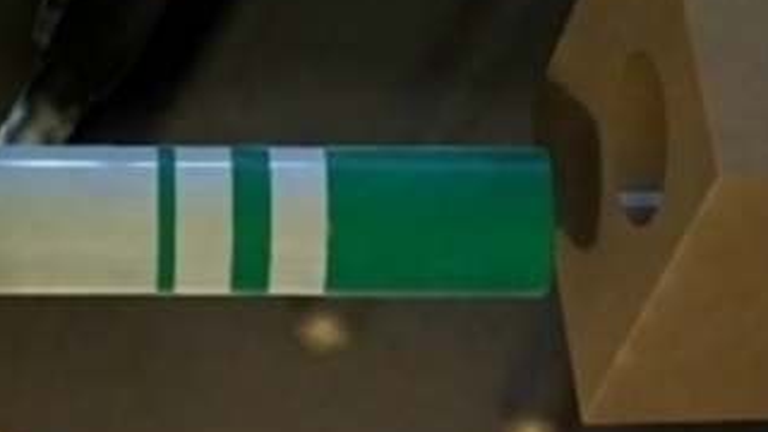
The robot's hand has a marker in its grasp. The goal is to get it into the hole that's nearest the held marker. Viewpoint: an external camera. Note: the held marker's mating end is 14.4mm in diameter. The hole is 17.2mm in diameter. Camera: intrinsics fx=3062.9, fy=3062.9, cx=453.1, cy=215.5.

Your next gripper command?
Tilt the marker's back end 8 deg toward the camera, pivoting on its leading end. Move the marker 8 mm up in the image and 6 mm toward the camera. Then guide it straight in.
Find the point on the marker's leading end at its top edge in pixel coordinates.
x=545, y=148
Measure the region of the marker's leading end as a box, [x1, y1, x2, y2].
[534, 148, 555, 295]
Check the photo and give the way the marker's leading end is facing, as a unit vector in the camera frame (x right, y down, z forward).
[0.99, 0.01, 0.11]
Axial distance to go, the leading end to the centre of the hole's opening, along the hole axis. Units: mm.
8 mm
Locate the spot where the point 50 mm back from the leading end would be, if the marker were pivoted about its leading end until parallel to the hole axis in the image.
x=32, y=227
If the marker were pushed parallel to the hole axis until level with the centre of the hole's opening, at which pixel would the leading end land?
x=620, y=221
